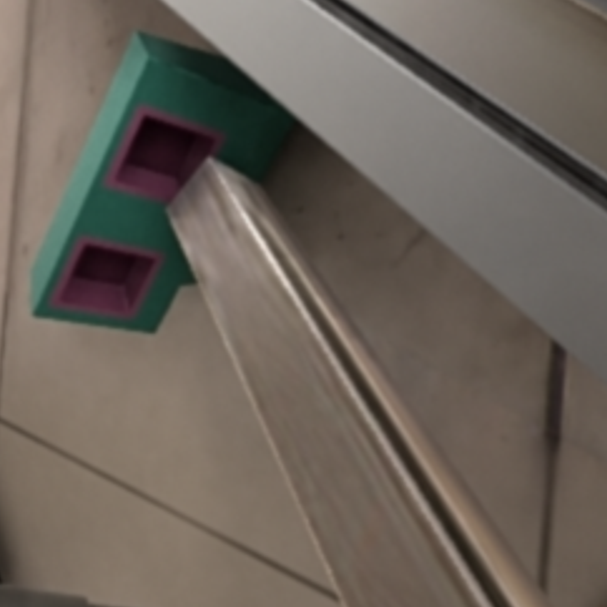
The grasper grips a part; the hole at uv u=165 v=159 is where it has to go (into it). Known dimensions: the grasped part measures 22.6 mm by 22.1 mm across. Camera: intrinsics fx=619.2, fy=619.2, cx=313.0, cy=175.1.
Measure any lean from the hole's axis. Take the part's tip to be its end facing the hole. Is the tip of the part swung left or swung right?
It's swung left.

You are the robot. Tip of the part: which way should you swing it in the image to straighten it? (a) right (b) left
a

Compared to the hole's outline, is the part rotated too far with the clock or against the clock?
with

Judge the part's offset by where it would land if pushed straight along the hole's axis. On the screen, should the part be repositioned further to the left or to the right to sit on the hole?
It should be repositioned further to the left.

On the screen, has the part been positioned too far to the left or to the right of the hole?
It has been positioned too far to the right.

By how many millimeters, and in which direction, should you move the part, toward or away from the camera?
15 mm toward the camera

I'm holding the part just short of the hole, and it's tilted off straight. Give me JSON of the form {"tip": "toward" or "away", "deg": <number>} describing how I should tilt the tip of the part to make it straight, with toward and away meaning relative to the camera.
{"tip": "away", "deg": 3}

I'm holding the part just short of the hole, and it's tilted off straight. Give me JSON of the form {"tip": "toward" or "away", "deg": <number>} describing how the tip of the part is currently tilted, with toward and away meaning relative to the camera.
{"tip": "toward", "deg": 3}

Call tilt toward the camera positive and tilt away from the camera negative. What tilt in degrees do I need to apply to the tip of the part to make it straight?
-3°
